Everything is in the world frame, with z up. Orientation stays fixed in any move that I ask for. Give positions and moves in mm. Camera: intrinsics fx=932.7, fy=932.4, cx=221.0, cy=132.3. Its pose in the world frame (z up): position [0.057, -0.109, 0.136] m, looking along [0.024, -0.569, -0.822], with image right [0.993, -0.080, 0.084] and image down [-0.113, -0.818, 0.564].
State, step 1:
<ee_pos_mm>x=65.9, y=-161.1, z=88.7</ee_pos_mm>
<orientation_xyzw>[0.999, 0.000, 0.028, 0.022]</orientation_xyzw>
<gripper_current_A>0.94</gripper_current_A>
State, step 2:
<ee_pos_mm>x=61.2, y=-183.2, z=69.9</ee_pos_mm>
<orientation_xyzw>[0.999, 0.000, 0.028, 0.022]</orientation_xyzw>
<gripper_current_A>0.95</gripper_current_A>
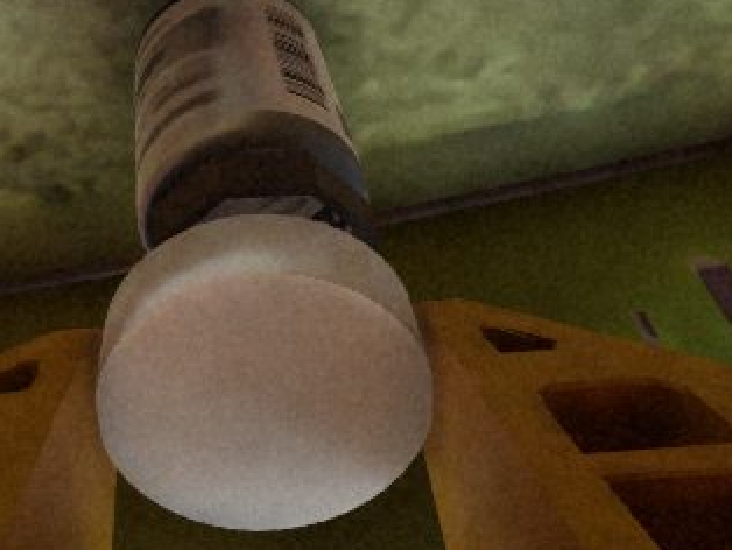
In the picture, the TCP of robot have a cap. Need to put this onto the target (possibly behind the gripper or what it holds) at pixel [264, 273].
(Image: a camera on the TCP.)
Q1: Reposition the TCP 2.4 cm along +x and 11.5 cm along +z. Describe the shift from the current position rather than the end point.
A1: x=24.0, y=0.0, z=115.0

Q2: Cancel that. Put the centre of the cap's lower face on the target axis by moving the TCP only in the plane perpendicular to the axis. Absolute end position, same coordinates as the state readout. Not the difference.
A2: x=63.1, y=-184.1, z=69.9

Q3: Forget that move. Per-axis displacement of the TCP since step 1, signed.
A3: x=-4.7, y=-22.1, z=-18.8
